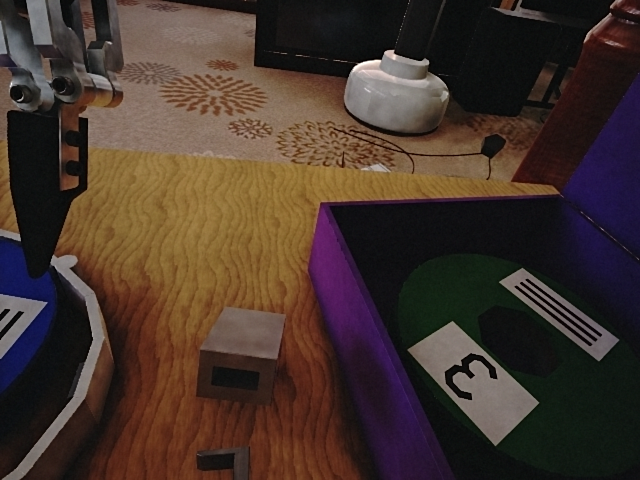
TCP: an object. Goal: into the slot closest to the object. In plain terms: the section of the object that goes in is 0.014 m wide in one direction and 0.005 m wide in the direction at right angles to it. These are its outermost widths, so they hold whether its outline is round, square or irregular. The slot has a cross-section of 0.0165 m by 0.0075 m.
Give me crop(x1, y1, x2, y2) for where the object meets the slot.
crop(150, 300, 330, 480)
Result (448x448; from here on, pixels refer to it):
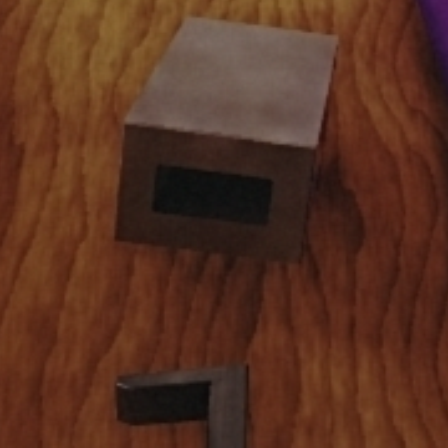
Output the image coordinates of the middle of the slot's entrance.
(212, 195)
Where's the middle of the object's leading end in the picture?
(183, 385)
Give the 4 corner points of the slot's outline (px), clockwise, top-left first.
(156, 164), (272, 179), (267, 226), (152, 211)
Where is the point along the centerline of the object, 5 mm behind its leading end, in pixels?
(179, 422)
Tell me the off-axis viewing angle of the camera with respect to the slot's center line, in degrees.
34
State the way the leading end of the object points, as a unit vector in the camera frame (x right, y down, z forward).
[-0.16, -0.23, 0.96]
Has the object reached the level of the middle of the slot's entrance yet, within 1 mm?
no
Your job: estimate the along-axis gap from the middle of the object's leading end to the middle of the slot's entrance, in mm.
32
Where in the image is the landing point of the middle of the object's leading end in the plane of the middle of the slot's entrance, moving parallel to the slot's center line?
(237, 213)
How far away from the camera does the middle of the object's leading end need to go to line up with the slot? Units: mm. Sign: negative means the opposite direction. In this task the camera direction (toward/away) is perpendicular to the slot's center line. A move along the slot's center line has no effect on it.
-1
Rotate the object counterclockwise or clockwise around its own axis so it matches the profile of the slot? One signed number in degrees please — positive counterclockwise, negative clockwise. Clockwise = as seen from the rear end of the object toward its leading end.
-5
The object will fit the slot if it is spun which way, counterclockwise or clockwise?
clockwise
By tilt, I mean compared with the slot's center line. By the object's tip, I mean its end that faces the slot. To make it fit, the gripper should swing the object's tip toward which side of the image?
Right
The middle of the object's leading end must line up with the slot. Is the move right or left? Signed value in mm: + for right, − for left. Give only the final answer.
-4
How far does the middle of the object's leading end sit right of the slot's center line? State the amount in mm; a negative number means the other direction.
4
